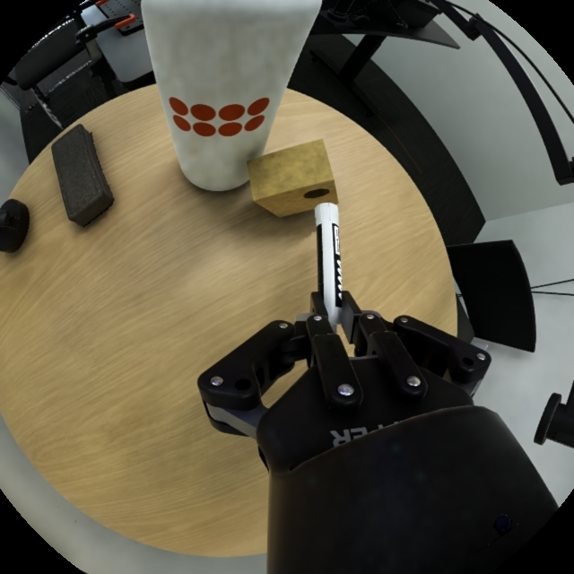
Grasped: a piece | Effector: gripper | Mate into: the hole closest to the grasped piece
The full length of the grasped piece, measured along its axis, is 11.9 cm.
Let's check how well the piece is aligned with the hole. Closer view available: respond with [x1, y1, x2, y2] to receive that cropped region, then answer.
[260, 150, 410, 300]
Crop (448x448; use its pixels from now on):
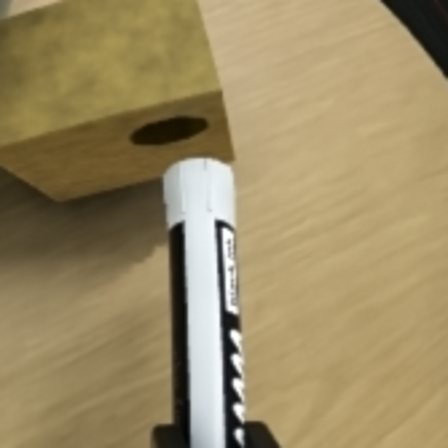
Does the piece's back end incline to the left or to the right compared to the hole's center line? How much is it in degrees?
8° left
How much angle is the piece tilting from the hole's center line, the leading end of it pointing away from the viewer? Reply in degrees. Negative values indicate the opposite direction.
19
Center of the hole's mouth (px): (168,131)
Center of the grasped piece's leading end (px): (198,177)
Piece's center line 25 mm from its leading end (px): (202,258)
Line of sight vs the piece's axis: 57°
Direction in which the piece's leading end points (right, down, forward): [0.02, -0.97, 0.25]
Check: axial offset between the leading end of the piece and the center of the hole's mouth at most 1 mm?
No
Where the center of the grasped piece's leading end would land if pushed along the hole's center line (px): (185,123)
